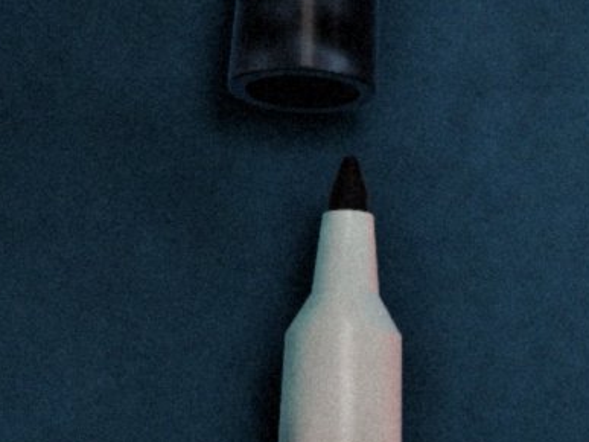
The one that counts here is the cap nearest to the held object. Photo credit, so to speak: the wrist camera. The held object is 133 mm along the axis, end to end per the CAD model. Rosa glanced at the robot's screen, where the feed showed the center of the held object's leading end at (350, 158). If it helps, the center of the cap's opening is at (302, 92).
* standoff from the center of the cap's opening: 8.1 mm
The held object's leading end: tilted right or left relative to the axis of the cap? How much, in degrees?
0°
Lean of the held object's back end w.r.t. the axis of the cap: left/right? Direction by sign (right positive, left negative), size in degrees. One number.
0
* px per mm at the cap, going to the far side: 2.7
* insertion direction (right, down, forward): [0.04, -0.92, 0.39]
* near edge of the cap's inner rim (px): (302, 74)
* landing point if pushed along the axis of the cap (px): (353, 83)
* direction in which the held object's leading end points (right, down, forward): [0.03, -0.92, 0.39]
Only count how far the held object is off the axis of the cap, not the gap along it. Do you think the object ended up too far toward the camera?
Yes
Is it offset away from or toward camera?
Toward
